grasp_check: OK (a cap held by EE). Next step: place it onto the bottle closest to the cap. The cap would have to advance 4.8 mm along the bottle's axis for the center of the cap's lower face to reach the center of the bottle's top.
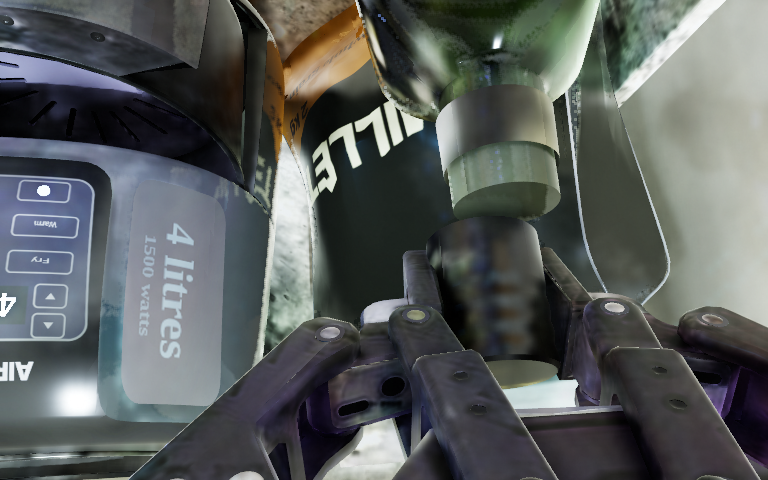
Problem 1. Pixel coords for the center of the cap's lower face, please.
(481, 243)
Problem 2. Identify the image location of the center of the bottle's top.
(506, 205)
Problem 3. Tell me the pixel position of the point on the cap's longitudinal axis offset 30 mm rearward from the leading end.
(494, 347)
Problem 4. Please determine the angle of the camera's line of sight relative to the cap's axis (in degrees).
63 degrees
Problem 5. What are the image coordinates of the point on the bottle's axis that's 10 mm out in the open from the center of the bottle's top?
(511, 241)
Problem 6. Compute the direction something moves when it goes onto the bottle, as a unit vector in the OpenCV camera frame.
[-0.05, -0.93, 0.37]
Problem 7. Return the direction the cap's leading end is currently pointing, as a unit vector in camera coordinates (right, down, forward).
[-0.04, -0.88, 0.47]
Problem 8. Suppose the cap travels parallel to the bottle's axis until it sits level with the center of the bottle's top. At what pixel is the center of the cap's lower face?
(479, 228)
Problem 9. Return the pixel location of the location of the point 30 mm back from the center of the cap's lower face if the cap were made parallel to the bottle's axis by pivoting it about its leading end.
(494, 351)
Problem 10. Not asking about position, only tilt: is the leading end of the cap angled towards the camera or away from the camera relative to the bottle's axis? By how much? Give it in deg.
Away, 7 degrees
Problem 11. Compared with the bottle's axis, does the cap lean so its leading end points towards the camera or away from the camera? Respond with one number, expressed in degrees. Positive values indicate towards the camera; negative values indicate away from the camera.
-7
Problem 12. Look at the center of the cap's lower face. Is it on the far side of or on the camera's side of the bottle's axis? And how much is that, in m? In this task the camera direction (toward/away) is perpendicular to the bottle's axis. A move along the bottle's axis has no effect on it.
Far side, 0.013 m
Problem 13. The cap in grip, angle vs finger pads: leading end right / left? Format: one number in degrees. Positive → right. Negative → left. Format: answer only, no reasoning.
0
